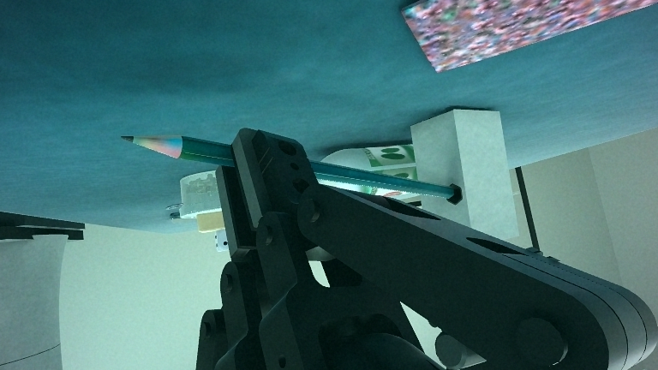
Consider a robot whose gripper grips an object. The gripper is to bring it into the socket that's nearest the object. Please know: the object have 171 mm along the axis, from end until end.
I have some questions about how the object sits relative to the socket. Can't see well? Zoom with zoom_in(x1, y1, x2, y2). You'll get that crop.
zoom_in(410, 150, 510, 250)
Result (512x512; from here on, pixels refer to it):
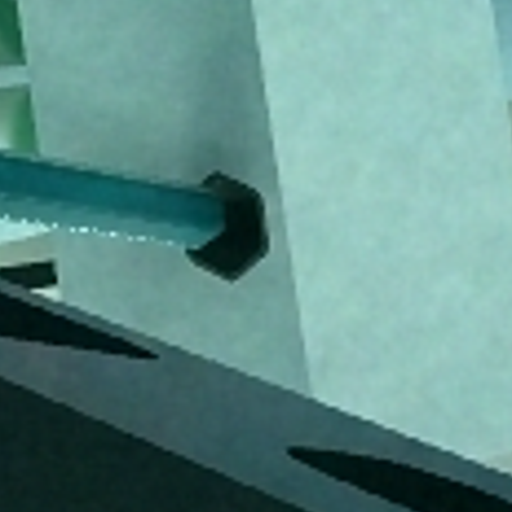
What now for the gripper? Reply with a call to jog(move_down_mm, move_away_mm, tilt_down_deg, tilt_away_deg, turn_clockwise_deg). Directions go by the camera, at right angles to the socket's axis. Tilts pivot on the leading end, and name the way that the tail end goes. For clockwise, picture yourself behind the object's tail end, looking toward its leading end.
jog(1.5, -1.9, 9, 12, 0)
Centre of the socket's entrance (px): [223, 226]
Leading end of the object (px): [198, 216]
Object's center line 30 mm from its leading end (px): [44, 191]
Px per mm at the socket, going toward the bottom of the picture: 8.8
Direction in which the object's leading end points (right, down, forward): [0.74, 0.10, 0.66]
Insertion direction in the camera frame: [0.85, -0.07, 0.51]
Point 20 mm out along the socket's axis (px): [97, 242]
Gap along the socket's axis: 1.6 mm
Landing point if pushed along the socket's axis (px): [208, 215]
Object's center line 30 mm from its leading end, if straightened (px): [2, 240]
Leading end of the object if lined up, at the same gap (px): [214, 228]
